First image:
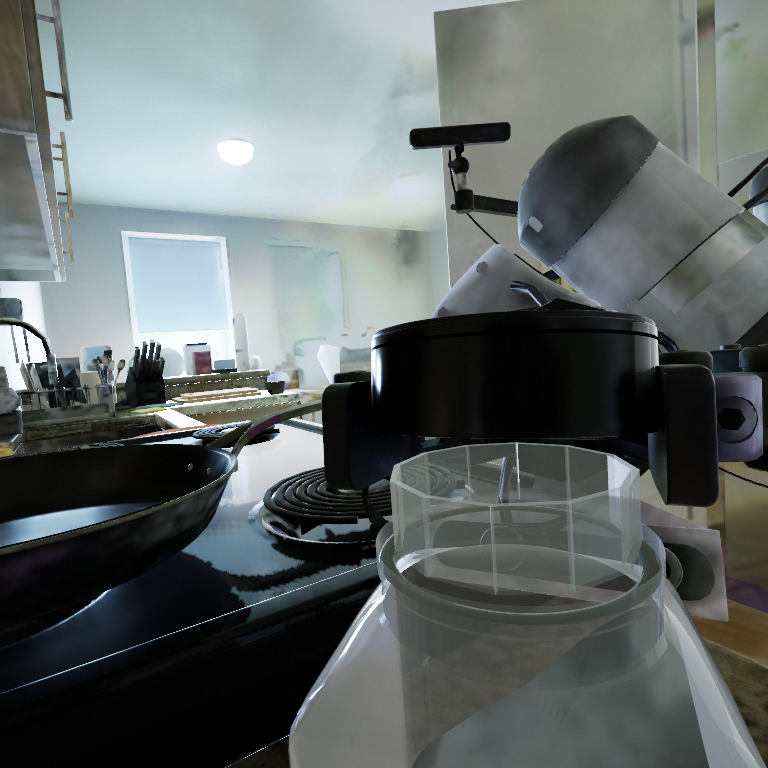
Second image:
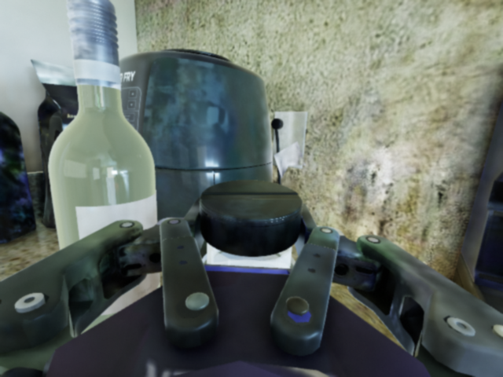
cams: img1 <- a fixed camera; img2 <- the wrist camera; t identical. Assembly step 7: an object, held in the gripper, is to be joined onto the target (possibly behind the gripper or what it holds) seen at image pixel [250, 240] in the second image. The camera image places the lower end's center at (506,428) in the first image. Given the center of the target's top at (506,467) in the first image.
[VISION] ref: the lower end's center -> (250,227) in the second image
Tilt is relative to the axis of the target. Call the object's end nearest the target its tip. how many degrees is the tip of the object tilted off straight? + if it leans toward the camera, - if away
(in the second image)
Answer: -7°

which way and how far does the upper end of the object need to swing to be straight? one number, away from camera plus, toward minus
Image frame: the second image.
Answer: +7°

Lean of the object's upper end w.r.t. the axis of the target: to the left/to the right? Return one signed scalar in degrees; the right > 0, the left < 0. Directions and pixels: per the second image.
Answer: 0
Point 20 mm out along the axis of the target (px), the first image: (501,370)
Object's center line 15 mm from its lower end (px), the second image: (251,203)
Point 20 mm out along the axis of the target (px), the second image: (251,207)
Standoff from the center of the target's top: 8 mm
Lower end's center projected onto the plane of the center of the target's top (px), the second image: (249,240)
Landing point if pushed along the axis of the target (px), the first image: (508,467)

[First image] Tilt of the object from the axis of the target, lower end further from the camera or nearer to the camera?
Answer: Nearer
